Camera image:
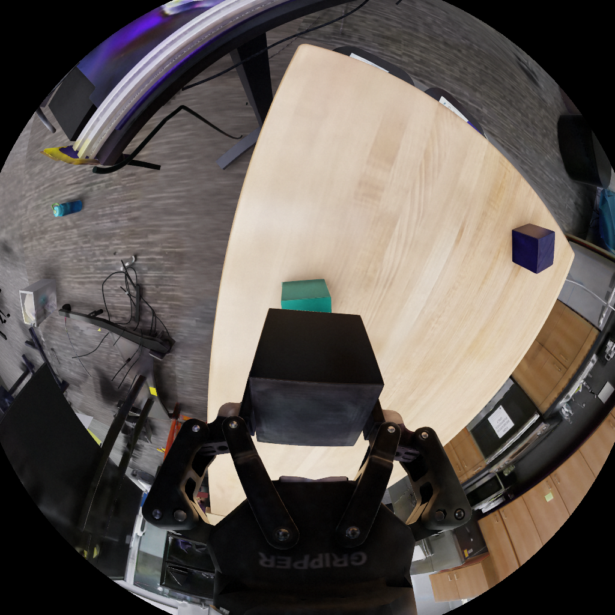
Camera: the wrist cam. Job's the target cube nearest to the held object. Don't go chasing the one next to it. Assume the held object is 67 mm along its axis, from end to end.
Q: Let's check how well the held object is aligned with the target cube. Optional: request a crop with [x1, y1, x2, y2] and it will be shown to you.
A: [230, 240, 450, 460]
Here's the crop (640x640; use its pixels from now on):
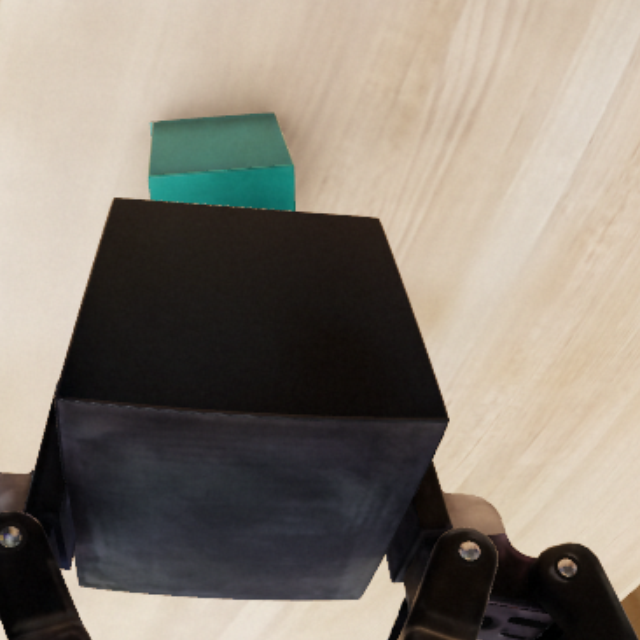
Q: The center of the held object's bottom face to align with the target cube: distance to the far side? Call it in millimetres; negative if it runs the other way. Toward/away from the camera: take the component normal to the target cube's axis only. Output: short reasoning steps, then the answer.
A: Leading end at [234, 312], target cube at [225, 236]
Gap along the axis ≈ 35.5 mm
Pushed straight on, it lands at [226, 243]
Its miss has a component of 6.6 px to the far side
Scale that way ≈ 2.74 px/mm
Offset = 6.6 / 2.74 = 2.4 mm
=> -2.4
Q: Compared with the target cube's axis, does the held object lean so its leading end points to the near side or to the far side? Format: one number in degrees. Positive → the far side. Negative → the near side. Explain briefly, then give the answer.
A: If it were straight, the held object would be seen about 38° from end-on
It's seen about 39° from end-on
Its rear end leans 39 - 38 = 1° to the far side, so its leading end points to the near side
=> -1
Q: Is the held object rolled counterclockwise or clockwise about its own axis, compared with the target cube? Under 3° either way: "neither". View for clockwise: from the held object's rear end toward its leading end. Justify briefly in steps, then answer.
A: Across its leading end, its midline runs from [112, 302] to [354, 319]
Matched to the target cube, that would run from [113, 316] to [357, 305]
So it's rolled about 8° clockwise
=> Clockwise
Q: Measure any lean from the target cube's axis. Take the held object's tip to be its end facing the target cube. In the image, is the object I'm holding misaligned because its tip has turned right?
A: Yes
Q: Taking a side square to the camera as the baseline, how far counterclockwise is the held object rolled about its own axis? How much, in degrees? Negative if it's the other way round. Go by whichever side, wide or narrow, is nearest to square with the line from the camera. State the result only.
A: -6
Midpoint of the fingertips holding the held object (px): [235, 396]
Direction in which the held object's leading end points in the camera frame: [0.00, -0.49, 0.87]
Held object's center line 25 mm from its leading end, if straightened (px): [242, 375]
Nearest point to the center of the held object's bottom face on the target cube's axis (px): [234, 305]
